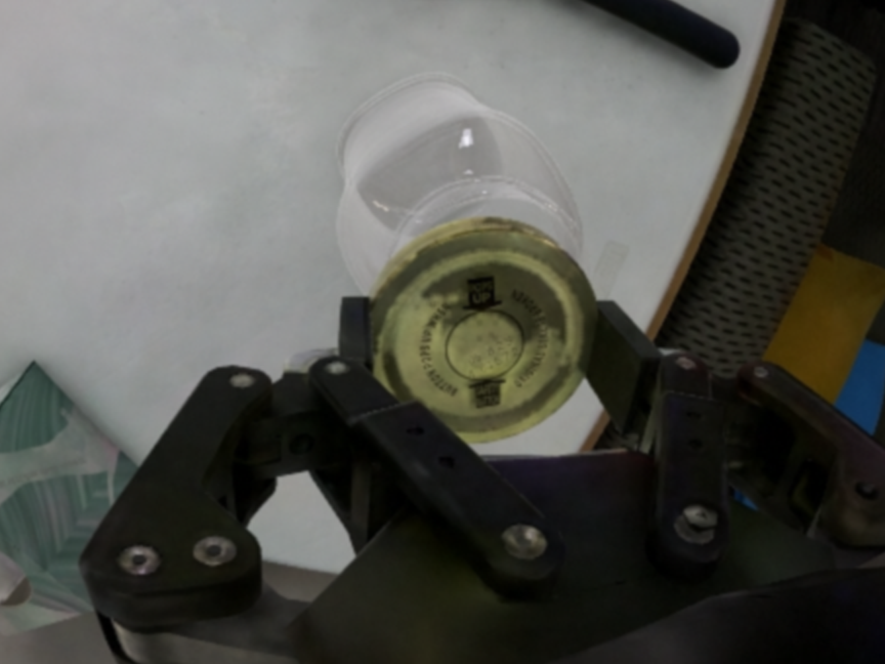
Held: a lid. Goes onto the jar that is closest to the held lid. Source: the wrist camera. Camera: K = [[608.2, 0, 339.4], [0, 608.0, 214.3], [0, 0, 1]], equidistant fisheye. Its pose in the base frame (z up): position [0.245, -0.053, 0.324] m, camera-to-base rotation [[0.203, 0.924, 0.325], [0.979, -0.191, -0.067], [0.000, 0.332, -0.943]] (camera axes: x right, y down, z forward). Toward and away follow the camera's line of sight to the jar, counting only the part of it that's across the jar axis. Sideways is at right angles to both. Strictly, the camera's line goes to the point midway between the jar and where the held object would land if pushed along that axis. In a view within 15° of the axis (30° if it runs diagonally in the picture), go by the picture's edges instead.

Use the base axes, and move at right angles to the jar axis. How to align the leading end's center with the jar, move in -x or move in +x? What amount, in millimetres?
-x, 7 mm
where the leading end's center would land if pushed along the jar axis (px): (473, 318)

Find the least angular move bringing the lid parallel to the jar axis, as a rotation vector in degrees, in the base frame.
[-1, 4, 0]
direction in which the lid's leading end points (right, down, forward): [0.03, -0.27, 0.96]

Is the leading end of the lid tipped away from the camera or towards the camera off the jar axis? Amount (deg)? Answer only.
away, 3.9°

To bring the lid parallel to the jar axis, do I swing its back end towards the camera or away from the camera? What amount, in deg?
away, 3.9°

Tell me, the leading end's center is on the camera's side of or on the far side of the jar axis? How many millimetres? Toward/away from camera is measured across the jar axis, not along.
far side, 5 mm

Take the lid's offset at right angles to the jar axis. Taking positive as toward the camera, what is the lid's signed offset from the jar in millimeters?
-5 mm
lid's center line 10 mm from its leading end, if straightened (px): (484, 347)

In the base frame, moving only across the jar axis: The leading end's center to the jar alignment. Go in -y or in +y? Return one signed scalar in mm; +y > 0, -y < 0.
7

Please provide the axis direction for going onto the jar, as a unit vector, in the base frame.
[0.00, 0.00, -1.00]
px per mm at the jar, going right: 3.5
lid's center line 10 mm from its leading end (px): (484, 345)
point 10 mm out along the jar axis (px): (502, 308)
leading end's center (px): (477, 329)
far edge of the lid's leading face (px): (515, 413)
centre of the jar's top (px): (493, 291)
